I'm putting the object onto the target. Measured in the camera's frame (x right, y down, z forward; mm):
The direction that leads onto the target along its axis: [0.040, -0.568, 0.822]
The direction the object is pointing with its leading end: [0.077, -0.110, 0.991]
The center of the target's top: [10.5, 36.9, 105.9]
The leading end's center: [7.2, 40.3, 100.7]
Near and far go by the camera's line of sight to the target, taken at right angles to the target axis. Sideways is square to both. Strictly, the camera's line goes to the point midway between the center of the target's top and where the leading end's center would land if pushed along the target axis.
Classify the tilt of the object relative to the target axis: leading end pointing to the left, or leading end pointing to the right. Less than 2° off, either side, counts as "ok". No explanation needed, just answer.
ok

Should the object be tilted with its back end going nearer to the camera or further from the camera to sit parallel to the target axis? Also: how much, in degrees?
28° further

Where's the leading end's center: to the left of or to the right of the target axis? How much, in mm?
3.0 mm left

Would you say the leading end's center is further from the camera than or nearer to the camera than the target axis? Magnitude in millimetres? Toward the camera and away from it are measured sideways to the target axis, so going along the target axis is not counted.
0.3 mm nearer
